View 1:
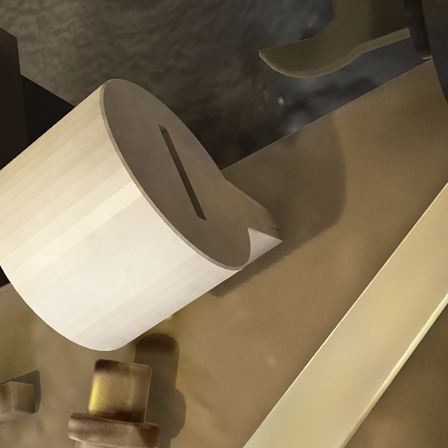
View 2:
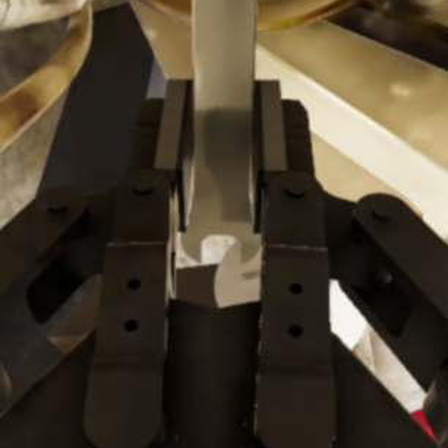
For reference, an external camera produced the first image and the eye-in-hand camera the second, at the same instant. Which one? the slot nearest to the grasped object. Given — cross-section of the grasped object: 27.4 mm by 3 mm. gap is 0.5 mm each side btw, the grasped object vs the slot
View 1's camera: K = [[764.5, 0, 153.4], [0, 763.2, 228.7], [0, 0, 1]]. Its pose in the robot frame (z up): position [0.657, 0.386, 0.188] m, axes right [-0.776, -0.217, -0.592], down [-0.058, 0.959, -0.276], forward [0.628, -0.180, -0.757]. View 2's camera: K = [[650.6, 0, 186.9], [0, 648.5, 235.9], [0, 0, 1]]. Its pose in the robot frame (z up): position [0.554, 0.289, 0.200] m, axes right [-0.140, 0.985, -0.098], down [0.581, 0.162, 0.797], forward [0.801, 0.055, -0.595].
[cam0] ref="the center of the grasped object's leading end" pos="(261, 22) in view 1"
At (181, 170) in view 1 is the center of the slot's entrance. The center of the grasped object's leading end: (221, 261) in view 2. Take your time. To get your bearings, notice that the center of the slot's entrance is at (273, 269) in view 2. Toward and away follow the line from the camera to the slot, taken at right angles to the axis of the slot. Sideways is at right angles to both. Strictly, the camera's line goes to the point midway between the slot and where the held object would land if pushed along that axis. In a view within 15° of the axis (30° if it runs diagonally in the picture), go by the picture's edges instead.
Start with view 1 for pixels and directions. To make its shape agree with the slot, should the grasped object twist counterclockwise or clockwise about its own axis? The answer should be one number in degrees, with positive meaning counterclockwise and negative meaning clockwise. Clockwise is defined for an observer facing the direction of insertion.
-2

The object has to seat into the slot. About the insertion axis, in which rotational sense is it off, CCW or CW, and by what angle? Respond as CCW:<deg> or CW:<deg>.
CCW:2

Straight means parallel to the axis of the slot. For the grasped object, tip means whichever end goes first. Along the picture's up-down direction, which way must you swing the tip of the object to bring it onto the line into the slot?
Downward

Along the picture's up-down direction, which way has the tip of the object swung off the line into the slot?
Upward

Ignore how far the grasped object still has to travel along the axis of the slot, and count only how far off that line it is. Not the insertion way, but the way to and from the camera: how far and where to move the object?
12.2 mm farther from the camera

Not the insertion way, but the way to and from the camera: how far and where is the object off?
12.2 mm too close to the camera

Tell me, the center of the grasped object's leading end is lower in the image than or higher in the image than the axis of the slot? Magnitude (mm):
Higher, 14.6 mm

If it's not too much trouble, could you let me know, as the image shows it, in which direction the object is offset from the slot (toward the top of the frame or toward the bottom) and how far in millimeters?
Toward the top of the frame, 14.6 mm

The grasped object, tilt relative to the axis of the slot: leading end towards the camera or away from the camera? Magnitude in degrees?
Away, 14°

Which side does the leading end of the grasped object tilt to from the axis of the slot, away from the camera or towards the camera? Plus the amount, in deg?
Away, 14°

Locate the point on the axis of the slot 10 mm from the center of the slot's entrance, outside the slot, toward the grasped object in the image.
(214, 145)

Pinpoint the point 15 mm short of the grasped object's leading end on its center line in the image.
(335, 4)

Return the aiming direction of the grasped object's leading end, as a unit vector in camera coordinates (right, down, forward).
[-0.85, 0.09, 0.52]

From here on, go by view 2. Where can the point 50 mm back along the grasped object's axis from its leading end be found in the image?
(222, 152)

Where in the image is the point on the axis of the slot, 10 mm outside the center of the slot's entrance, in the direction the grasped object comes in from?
(262, 256)

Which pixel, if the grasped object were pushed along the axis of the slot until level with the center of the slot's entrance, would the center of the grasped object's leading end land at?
(263, 311)

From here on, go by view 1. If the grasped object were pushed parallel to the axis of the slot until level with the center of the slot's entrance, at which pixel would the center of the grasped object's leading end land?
(127, 129)
